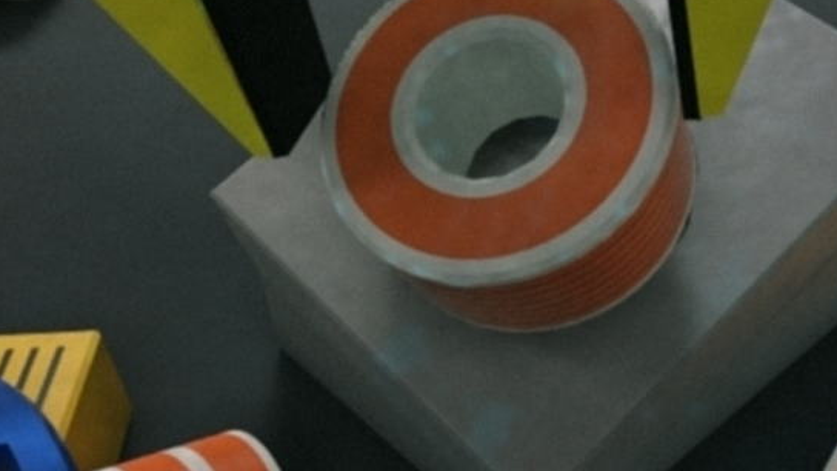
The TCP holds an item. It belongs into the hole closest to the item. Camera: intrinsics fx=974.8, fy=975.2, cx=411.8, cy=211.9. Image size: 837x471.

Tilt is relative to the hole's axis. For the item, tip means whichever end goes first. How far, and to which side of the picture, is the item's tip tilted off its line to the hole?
12° to the right
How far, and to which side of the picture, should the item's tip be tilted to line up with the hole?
12° to the left
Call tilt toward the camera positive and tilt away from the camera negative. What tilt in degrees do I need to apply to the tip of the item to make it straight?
+6°
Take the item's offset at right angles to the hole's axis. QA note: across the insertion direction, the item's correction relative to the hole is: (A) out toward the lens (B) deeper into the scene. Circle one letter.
B
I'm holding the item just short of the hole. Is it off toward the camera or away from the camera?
It's off toward the camera.
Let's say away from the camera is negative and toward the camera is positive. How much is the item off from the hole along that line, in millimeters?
+7.1 mm
